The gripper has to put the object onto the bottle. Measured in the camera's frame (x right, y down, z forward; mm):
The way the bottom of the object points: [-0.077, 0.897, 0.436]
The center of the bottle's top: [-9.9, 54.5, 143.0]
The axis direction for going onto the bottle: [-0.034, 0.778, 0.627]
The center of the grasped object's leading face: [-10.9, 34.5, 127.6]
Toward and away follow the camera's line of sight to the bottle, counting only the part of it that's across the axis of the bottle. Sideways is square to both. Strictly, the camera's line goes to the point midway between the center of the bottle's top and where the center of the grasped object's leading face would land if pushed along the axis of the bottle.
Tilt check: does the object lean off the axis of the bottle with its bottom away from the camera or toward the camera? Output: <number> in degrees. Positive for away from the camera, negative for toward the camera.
-13

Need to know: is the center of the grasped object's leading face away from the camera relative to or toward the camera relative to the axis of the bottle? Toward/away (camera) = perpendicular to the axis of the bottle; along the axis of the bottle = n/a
Away

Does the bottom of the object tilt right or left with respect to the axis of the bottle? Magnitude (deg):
Left, 4°

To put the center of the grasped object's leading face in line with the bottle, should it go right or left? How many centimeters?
Right, 0.18 cm
